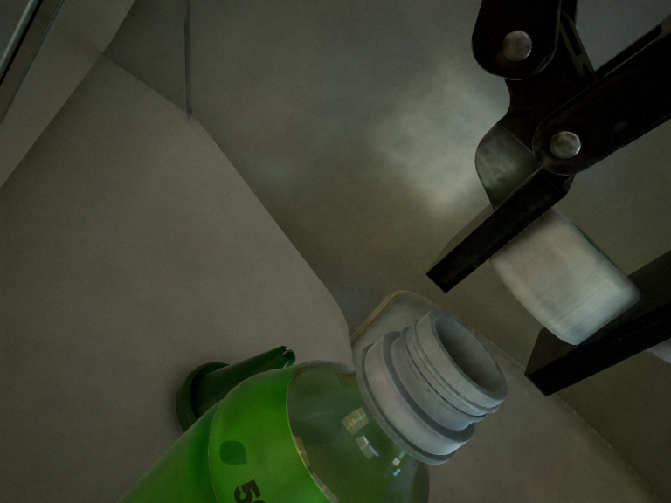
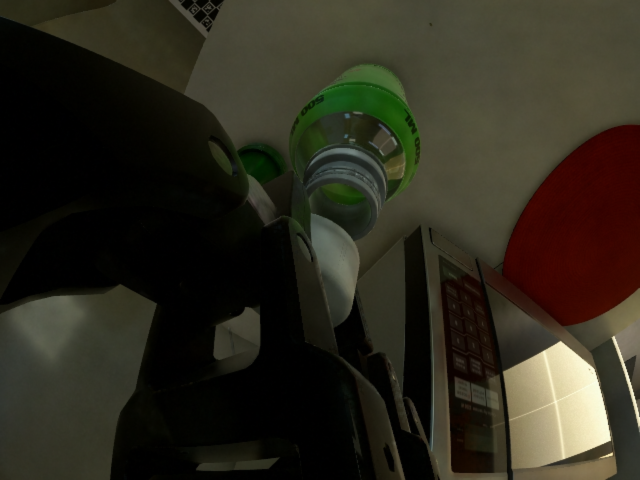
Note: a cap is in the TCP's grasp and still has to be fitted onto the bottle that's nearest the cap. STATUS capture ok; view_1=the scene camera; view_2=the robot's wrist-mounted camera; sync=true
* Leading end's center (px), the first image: (529, 293)
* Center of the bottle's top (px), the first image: (468, 351)
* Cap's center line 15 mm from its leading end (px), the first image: (583, 250)
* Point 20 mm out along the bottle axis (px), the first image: (537, 297)
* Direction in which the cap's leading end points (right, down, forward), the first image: [-0.64, 0.66, 0.38]
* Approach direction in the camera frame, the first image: [-0.64, 0.66, 0.39]
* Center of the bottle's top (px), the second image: (338, 212)
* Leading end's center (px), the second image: (307, 253)
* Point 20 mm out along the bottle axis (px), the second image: (327, 253)
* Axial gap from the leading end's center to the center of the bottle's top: 17.8 mm
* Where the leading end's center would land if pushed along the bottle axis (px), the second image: (320, 218)
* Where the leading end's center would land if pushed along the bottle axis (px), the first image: (471, 340)
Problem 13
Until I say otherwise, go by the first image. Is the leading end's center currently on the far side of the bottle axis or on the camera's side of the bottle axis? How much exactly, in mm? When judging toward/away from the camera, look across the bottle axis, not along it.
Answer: Far side, 6.6 mm
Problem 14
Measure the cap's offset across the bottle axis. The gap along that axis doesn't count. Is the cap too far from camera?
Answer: Yes
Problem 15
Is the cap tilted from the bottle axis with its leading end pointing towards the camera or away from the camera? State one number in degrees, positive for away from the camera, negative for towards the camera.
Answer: -0.5
